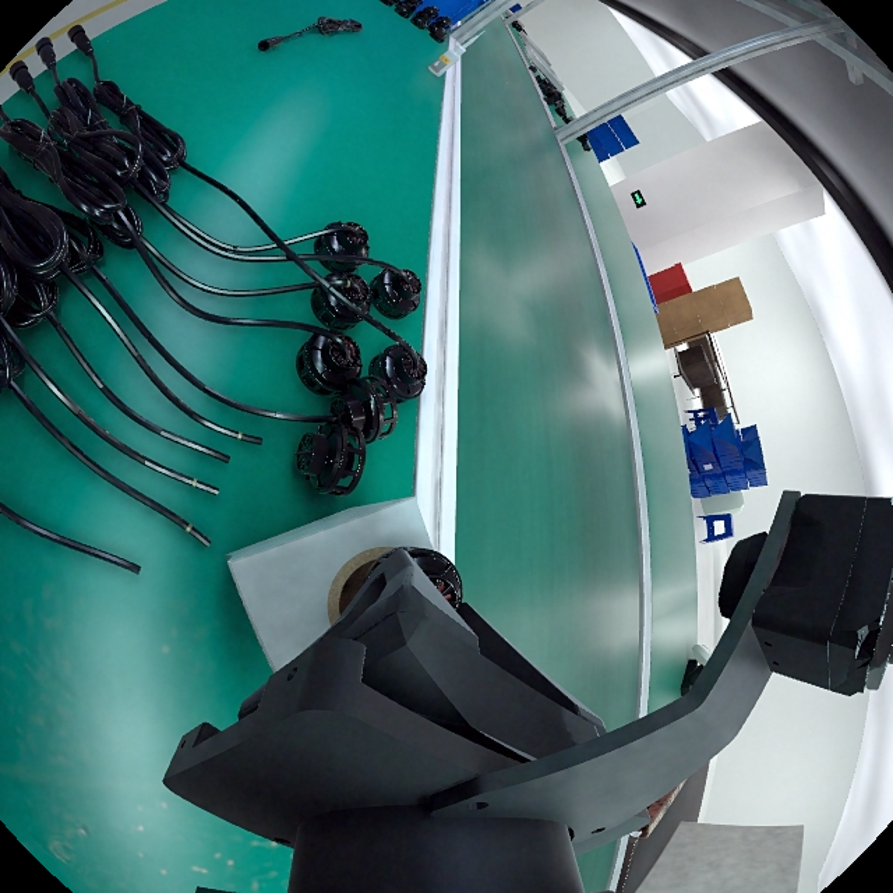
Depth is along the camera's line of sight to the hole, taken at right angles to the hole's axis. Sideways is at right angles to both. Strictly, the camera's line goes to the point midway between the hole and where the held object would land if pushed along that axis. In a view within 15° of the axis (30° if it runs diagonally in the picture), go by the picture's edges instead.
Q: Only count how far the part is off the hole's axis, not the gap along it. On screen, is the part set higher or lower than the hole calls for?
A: higher
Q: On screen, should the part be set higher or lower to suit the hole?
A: lower
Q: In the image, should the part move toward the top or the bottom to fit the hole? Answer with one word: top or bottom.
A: bottom
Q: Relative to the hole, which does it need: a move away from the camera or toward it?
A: toward
